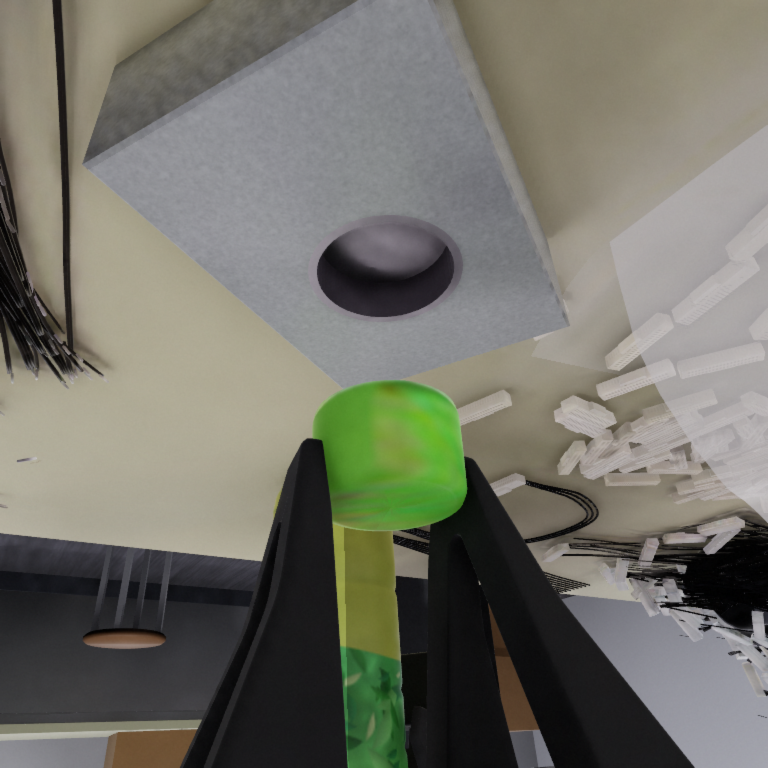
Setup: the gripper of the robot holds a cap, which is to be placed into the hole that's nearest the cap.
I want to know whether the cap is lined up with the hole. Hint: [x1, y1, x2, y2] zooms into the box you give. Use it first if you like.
[160, 80, 590, 510]
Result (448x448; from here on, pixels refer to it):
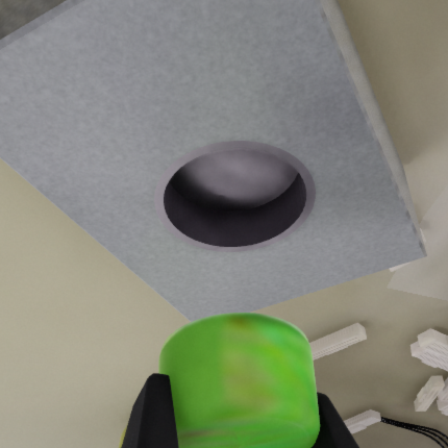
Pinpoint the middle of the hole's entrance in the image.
(235, 202)
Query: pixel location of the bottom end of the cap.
(235, 354)
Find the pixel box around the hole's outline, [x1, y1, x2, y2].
[163, 148, 306, 246]
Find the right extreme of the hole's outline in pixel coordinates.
(306, 197)
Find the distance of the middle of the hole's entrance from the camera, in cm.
13.8 cm
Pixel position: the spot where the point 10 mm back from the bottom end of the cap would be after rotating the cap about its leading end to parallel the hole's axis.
(237, 400)
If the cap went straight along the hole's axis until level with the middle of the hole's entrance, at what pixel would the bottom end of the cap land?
(227, 220)
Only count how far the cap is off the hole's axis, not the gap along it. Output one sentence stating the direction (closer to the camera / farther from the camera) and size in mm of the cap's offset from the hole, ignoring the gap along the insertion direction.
The cap is 5.8 mm farther from the camera.
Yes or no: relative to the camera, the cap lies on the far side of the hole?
Yes
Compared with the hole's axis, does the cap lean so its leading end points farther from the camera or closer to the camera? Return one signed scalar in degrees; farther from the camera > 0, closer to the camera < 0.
2
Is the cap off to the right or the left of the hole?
It's off to the left.
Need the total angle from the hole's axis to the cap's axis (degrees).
2
